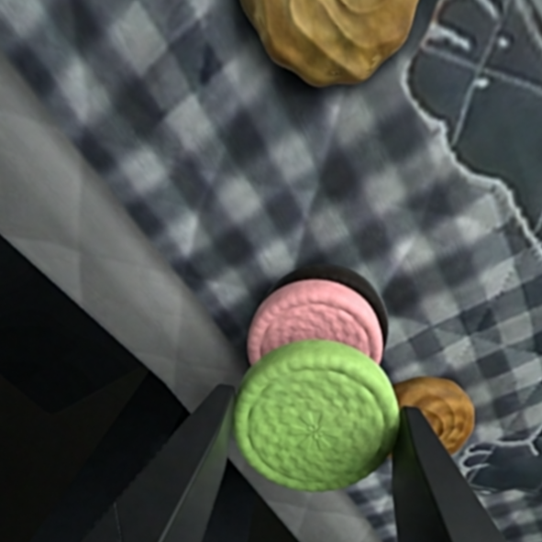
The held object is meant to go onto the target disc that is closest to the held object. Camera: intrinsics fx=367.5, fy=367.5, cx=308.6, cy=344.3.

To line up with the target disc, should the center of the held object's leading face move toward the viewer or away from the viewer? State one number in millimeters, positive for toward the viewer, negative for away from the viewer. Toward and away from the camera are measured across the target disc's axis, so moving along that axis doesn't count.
8.2
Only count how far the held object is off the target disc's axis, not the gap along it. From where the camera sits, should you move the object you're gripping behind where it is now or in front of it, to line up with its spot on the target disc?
In front
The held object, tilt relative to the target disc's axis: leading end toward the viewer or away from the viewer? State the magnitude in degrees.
6 deg away
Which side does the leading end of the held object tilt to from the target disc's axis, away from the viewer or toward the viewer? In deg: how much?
6 deg away
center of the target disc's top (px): (314, 355)
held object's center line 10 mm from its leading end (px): (314, 431)
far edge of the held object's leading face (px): (314, 468)
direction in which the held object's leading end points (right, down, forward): [0.02, -0.40, 0.91]
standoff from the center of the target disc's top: 13.4 mm
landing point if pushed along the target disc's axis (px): (315, 379)
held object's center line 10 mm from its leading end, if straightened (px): (314, 435)
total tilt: 6 deg
